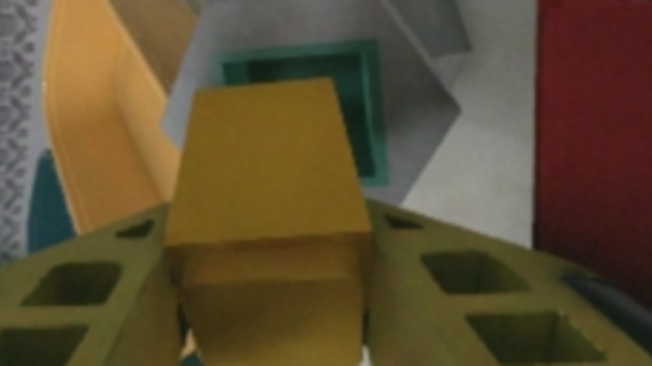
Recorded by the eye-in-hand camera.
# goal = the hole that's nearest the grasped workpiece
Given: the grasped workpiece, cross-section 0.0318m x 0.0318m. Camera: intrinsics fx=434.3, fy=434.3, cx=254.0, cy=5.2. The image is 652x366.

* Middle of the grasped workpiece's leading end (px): [269, 135]
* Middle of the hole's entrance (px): [300, 120]
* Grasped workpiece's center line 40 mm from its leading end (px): [276, 311]
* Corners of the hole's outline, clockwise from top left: [221, 62], [365, 51], [376, 177], [243, 180]
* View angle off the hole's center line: 32.1 degrees
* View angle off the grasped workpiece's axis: 43.2 degrees
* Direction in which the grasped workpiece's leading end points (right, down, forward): [0.00, -0.45, 0.89]
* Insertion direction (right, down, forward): [0.15, -0.30, 0.94]
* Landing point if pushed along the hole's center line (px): [272, 119]
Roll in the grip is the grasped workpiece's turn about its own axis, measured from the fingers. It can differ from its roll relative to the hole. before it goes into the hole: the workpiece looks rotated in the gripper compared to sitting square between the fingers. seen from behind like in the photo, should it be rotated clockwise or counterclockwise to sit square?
clockwise
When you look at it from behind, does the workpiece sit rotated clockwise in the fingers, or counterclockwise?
counterclockwise
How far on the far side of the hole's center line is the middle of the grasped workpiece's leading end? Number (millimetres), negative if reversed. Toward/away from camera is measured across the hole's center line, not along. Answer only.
1.1
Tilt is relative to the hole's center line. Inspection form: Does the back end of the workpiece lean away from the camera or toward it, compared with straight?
The back end leans 8.2° away from the camera.
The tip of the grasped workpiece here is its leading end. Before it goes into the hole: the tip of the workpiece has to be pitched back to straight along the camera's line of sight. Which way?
Away from the lens
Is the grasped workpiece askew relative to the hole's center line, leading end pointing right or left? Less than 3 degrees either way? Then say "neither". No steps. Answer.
Left
